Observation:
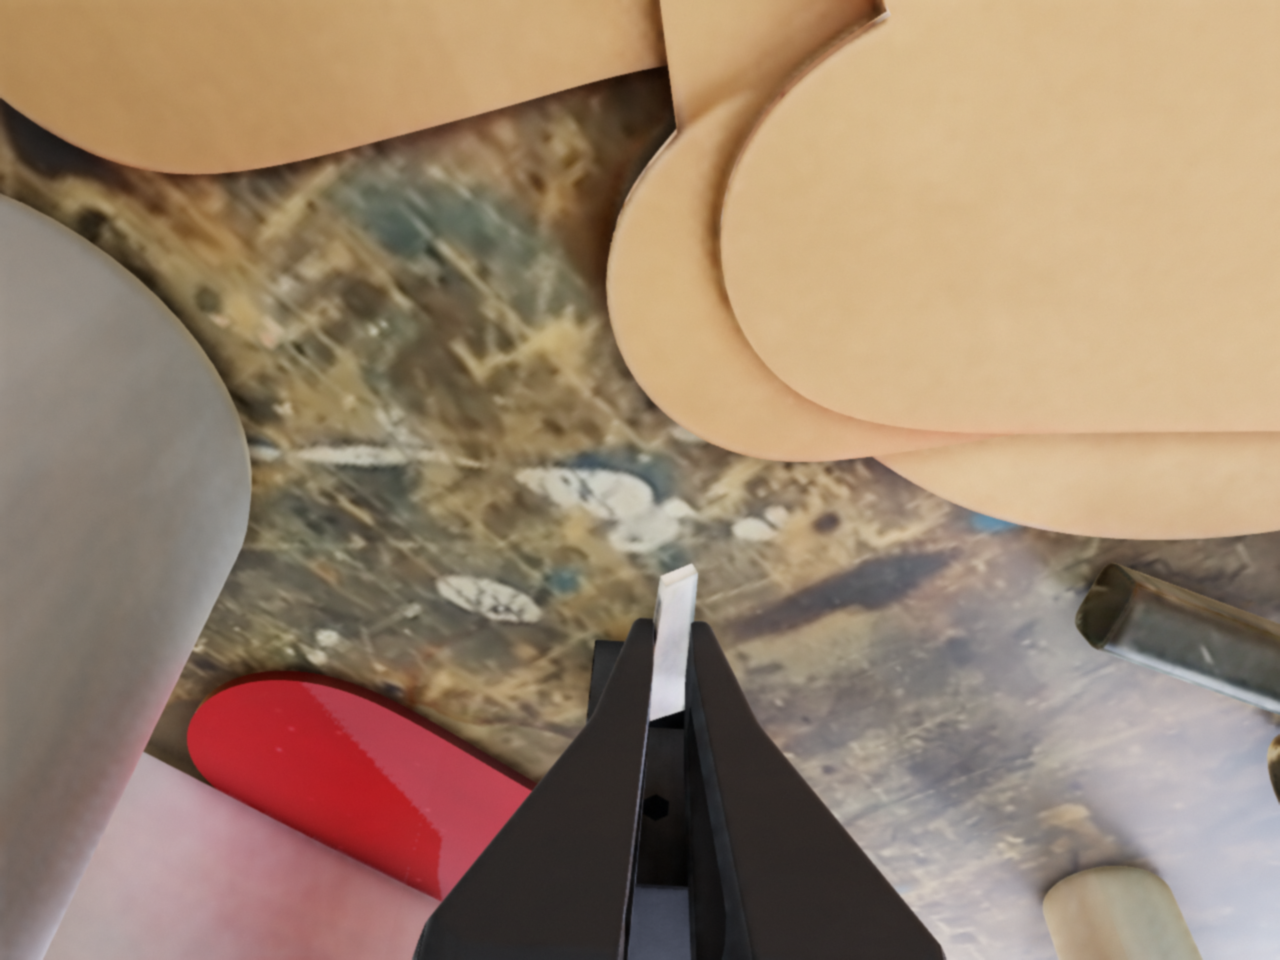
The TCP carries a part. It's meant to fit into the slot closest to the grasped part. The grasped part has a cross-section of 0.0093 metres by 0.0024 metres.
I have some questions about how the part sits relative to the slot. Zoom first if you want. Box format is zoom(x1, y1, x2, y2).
zoom(580, 580, 790, 790)
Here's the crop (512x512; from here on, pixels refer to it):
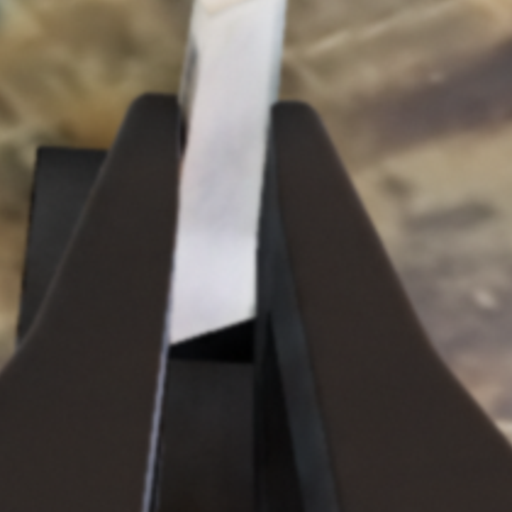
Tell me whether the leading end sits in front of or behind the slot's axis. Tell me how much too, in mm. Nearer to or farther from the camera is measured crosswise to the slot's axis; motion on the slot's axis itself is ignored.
2.3 mm in front
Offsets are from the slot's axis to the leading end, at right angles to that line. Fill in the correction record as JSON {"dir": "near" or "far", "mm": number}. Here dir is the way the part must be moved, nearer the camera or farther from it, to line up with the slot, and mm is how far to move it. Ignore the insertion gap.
{"dir": "far", "mm": 2.3}
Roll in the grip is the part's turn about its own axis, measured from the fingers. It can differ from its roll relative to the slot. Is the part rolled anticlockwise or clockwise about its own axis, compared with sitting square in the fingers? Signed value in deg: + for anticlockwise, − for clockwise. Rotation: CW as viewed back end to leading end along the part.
24
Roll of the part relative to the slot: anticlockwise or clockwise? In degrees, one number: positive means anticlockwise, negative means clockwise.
25
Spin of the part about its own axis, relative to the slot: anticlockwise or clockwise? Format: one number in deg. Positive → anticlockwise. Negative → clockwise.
25
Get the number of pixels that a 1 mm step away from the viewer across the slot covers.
9.9
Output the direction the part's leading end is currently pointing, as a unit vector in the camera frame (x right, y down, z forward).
[-0.06, 0.78, 0.62]
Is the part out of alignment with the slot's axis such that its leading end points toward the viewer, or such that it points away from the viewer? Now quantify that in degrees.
2° away
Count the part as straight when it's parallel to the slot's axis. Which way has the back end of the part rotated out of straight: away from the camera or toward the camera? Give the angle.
Toward the camera, 2°
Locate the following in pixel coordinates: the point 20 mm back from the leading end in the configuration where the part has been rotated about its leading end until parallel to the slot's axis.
(215, 146)
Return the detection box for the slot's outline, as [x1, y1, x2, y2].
[114, 302, 266, 365]
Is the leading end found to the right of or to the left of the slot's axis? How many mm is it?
0.6 mm right
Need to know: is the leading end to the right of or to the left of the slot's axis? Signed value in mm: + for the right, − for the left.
0.6
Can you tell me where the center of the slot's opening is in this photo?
(191, 333)
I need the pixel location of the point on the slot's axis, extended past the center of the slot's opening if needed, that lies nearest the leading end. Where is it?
(194, 298)
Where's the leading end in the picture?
(199, 322)
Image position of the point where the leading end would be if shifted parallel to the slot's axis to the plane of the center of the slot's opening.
(196, 357)
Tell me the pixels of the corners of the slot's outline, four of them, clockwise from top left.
(117, 302), (266, 311), (266, 365), (114, 355)
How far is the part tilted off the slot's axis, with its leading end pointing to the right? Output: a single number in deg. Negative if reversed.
-1
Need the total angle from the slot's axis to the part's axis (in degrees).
2
